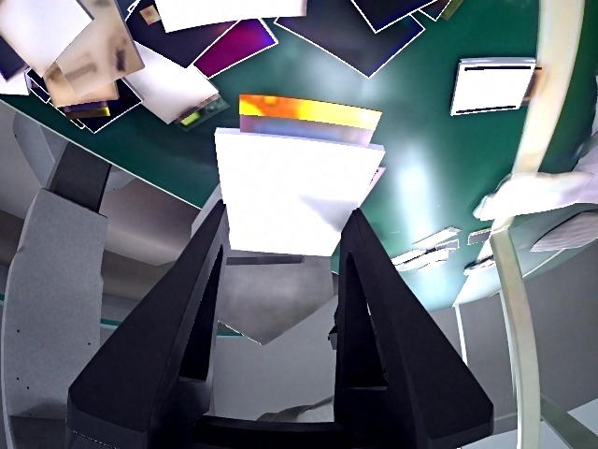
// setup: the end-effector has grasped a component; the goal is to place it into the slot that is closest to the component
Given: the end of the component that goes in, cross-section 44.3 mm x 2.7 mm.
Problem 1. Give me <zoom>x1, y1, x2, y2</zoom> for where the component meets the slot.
<zoom>100, 20, 380, 300</zoom>
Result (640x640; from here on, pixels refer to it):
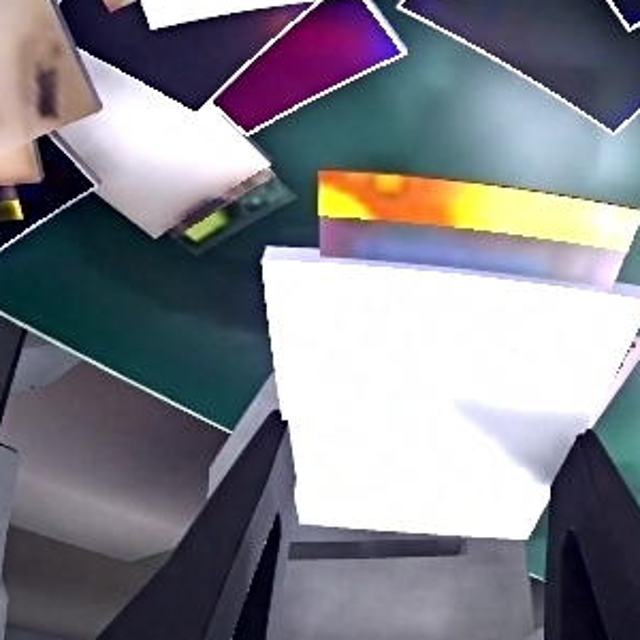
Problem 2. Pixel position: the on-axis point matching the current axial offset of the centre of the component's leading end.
[366, 517]
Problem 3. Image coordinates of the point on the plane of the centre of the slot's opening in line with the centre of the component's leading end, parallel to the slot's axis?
[407, 557]
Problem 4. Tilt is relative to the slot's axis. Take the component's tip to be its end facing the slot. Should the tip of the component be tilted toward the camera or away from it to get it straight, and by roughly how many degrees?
Away from the camera, 7°
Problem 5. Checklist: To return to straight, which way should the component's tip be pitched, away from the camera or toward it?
The tip should be pitched 7° away from the camera.
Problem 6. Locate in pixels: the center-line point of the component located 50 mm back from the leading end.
[450, 349]
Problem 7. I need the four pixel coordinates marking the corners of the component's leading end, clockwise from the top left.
[303, 512], [523, 528], [524, 540], [302, 524]
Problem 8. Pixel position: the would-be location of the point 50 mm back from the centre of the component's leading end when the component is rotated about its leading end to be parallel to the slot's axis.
[447, 386]
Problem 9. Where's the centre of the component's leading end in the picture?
[414, 526]
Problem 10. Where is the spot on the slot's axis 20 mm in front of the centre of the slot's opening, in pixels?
[366, 518]
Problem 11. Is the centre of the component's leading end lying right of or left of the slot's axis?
right
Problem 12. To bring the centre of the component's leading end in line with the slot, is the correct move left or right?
left
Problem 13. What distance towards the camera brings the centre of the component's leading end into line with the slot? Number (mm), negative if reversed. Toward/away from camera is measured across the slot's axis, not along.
-1
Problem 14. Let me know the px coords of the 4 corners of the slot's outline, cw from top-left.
[263, 542], [466, 537], [467, 555], [263, 560]
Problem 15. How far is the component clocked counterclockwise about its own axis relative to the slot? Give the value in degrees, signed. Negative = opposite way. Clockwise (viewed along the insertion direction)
-6
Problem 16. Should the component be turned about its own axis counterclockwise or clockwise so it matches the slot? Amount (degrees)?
counterclockwise, 6°
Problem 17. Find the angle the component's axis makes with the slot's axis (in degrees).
7°
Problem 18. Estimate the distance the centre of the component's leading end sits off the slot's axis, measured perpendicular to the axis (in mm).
9 mm
